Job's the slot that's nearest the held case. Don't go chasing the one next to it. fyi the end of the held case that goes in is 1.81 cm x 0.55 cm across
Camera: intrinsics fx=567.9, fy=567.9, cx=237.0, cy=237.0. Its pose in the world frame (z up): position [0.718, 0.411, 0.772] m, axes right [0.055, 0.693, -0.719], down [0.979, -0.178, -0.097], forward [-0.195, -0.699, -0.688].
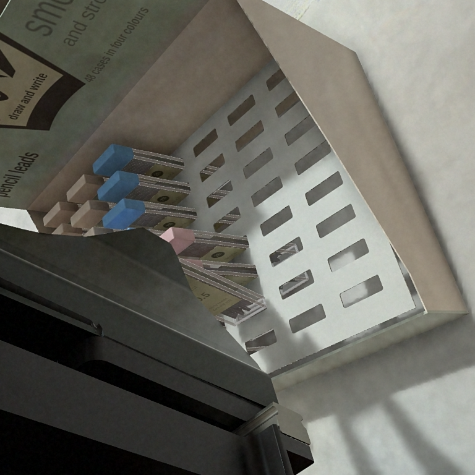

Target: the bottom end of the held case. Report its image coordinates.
(250, 311)
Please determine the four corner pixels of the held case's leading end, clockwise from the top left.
(232, 315), (265, 295), (268, 307), (234, 327)
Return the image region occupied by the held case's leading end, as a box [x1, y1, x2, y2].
[232, 295, 268, 327]
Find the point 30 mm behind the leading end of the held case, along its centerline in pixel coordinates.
(199, 290)
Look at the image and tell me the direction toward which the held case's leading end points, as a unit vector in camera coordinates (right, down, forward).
[0.64, 0.35, 0.68]
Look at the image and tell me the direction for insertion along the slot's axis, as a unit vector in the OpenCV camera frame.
[0.72, 0.10, 0.69]
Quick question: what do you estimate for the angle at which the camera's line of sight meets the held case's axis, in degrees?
42 degrees
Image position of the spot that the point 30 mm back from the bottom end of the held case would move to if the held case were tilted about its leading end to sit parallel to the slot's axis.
(193, 311)
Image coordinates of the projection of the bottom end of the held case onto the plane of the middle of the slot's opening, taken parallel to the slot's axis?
(255, 311)
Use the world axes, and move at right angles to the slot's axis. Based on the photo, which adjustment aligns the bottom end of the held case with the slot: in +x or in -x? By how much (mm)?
-x, 1 mm
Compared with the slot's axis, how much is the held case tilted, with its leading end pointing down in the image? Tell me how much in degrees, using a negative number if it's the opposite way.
15
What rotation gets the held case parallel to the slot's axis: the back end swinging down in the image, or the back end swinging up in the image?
down
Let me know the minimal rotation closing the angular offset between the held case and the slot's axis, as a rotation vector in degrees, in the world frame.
[6, 14, 0]
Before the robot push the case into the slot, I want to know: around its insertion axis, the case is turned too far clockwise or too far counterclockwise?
Too far counterclockwise
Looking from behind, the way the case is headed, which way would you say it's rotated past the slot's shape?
Counterclockwise.
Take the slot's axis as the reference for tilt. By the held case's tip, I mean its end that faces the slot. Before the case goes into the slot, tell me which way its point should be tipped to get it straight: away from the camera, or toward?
Toward
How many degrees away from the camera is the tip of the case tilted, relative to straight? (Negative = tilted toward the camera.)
4°
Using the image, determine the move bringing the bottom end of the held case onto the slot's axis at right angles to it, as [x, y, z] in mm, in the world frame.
[-1.1, -2.2, 0.0]
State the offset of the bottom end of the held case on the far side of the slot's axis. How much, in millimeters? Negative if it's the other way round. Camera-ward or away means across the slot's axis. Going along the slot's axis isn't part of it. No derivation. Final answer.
-2
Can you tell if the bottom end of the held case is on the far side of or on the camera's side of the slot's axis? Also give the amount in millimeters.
camera's side, 2 mm
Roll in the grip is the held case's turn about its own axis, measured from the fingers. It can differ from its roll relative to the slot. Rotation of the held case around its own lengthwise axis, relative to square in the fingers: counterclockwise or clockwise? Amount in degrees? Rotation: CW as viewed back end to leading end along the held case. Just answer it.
clockwise, 9 degrees
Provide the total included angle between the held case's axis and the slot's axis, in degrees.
15 degrees
